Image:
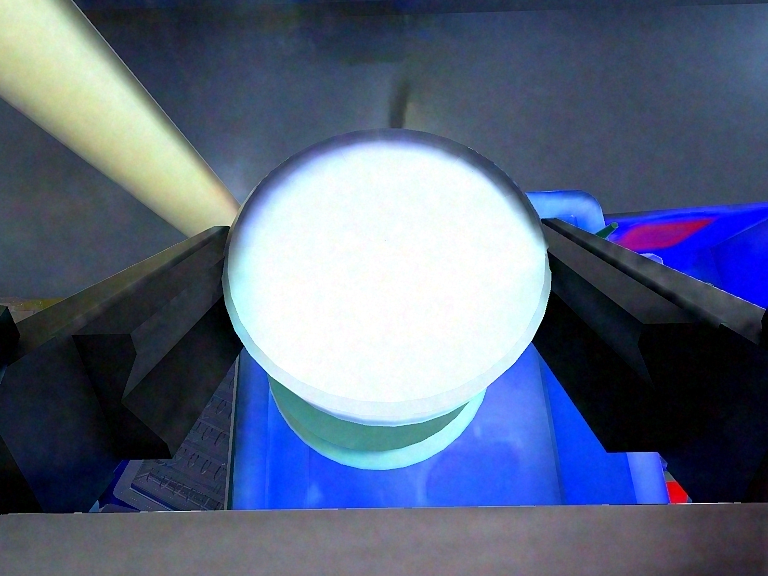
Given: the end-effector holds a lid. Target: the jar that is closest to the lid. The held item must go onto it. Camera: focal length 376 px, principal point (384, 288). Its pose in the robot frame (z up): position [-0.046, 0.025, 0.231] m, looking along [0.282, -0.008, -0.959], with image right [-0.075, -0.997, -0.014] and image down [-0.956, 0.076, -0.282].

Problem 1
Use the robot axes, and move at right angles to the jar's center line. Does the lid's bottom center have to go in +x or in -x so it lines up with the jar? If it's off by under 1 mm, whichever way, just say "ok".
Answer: -x
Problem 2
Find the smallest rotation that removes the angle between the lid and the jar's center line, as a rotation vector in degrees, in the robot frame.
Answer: [0, -9, 0]
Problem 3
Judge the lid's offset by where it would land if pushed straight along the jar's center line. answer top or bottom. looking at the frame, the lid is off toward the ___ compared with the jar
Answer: top
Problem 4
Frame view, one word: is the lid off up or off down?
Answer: up
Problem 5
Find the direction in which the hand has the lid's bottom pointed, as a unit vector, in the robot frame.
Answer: [-0.16, 0.01, -0.99]
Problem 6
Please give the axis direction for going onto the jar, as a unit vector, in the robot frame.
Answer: [0.00, 0.00, -1.00]
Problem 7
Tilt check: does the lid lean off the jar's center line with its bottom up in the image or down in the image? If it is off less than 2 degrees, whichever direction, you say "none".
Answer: Down
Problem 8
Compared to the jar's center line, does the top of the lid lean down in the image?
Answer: No
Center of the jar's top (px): (375, 328)
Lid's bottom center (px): (386, 284)
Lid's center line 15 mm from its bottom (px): (385, 253)
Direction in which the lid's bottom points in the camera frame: [0.02, 0.43, 0.90]
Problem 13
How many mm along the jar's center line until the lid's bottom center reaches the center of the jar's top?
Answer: Can't tell exactly from nearly end-on: about 5 to 16 mm. A look from the side would settle it.
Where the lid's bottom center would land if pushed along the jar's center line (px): (386, 294)
